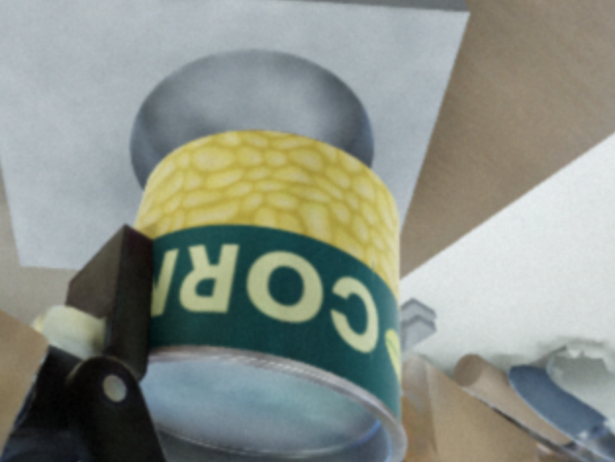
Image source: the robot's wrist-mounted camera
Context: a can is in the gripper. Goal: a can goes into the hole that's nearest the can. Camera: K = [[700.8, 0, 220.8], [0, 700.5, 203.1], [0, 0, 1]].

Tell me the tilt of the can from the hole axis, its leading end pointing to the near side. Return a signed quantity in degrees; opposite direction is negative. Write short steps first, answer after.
If it were straight, the can would be seen about 43° from end-on
It's seen about 51° from end-on
Its rear end leans 51 - 43 = 8° to the far side, so its leading end points to the near side
Answer: 8
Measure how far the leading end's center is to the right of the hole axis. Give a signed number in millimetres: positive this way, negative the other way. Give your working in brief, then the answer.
Leading end at (268, 220), hole at (251, 157)
Gap along the axis ≈ 25.3 mm
Pushed straight in, it lands at (267, 158)
Its miss has a component of 16.5 px right
Scale that way ≈ 3.59 px/mm
Offset = 16.5 / 3.59 = 4.6 mm
Answer: 4.6
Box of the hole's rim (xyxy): [129, 49, 374, 242]
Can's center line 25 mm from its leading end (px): (256, 305)
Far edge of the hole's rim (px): (252, 243)
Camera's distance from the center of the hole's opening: 19.6 cm
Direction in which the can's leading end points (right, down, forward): [0.16, -0.76, 0.63]
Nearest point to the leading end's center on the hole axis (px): (250, 219)
